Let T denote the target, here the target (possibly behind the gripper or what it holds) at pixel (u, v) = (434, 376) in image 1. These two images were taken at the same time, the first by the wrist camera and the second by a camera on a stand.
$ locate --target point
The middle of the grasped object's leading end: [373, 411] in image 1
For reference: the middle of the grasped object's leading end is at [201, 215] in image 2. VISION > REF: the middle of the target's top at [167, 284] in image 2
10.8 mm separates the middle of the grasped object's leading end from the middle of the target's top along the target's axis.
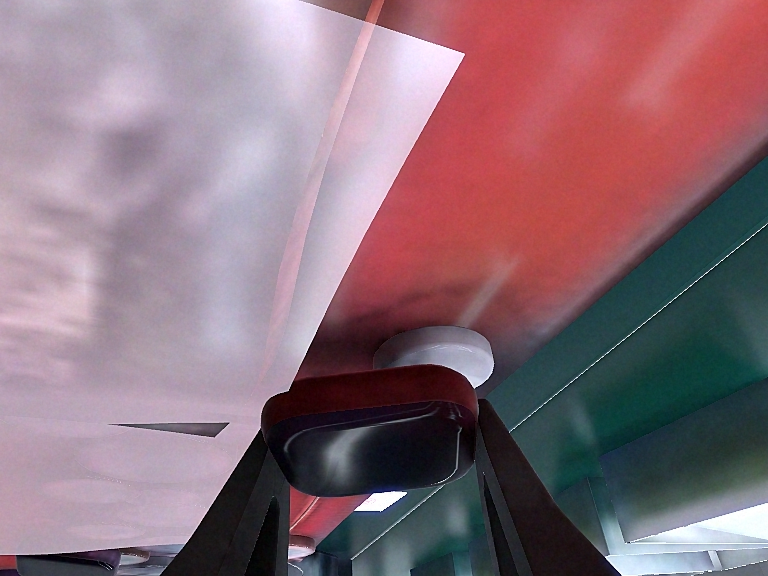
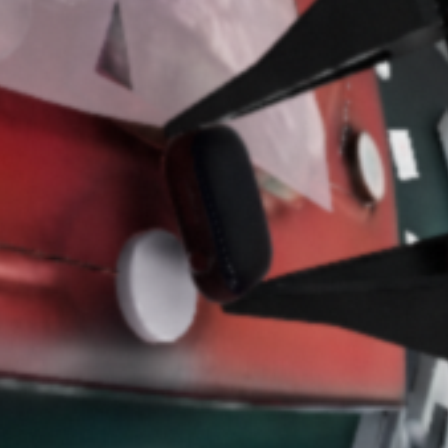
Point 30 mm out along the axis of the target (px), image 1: [452, 504]
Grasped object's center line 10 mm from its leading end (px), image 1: [375, 453]
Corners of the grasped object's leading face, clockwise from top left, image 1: [264, 375], [463, 353], [461, 439], [302, 456]
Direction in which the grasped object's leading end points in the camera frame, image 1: [-0.07, -0.73, 0.69]
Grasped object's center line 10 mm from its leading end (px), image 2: [234, 207]
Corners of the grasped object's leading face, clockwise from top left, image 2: [150, 148], [206, 135], [242, 272], [192, 307]
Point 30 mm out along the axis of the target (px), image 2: [264, 267]
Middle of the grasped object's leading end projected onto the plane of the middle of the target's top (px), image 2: [169, 222]
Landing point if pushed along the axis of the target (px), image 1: [370, 367]
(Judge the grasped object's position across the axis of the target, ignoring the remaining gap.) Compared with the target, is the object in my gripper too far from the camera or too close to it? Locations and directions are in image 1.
It's too close to the camera.
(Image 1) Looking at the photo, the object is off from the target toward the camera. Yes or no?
Yes
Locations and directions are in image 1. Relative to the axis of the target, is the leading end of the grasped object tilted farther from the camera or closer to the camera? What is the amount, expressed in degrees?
7° farther
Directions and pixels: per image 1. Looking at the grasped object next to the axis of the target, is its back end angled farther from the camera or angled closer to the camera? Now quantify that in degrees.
7° closer
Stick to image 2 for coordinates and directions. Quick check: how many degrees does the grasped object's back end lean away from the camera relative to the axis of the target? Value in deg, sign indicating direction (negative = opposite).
7
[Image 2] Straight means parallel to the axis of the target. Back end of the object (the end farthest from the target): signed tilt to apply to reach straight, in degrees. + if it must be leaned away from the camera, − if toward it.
-7°
